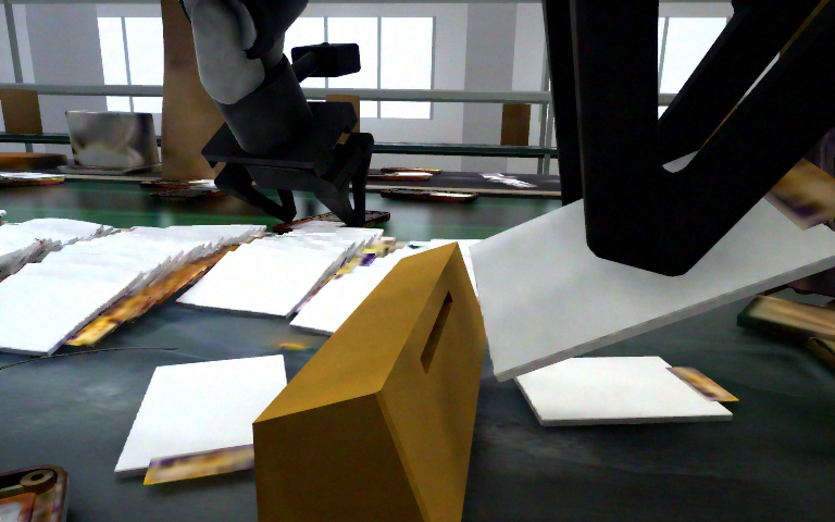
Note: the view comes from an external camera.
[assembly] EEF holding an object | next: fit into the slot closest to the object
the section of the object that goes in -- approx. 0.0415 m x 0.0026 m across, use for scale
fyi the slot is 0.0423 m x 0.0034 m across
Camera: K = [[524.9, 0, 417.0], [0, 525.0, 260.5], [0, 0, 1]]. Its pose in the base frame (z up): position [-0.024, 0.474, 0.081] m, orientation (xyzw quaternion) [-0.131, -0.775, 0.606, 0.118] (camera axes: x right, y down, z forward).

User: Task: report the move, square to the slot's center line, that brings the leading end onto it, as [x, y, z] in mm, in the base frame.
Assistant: [-0.5, 0.4, -1.7]

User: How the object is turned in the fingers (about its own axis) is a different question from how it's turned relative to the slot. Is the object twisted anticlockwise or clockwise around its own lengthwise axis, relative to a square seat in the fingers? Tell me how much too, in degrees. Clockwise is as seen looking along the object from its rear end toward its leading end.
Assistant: 27.0 deg anticlockwise

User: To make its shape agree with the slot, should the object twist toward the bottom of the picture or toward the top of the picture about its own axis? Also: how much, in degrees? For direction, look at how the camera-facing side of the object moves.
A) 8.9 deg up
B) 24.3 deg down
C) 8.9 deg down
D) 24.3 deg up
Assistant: D

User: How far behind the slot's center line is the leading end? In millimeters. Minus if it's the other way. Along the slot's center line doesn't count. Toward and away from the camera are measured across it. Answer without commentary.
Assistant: 0

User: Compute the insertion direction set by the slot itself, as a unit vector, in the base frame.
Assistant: [0.81, -0.47, -0.36]

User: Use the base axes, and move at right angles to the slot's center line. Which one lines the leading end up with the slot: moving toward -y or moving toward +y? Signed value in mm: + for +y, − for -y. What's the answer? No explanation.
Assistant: 0

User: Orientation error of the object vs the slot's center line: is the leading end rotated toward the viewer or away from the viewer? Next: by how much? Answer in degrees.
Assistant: 1.2 deg away

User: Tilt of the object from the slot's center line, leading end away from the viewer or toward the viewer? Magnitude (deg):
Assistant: 1.2 deg away

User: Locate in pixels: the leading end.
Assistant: [480, 304]

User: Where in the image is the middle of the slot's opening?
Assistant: [439, 325]

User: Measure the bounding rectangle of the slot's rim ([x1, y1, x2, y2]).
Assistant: [419, 289, 453, 376]

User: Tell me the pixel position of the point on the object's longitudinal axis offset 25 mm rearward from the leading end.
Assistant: [597, 259]

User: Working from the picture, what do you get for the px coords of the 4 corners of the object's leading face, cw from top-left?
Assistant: [468, 245], [472, 252], [496, 385], [491, 376]

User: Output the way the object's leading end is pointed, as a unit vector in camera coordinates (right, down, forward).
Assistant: [-0.89, 0.38, 0.25]

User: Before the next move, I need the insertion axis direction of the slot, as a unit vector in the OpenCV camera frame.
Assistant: [-0.93, 0.29, 0.24]

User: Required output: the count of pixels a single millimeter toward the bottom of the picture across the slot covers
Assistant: 4.7

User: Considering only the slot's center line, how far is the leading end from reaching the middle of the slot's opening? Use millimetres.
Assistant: 10 mm

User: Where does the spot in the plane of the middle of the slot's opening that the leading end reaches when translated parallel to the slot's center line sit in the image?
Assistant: [436, 316]
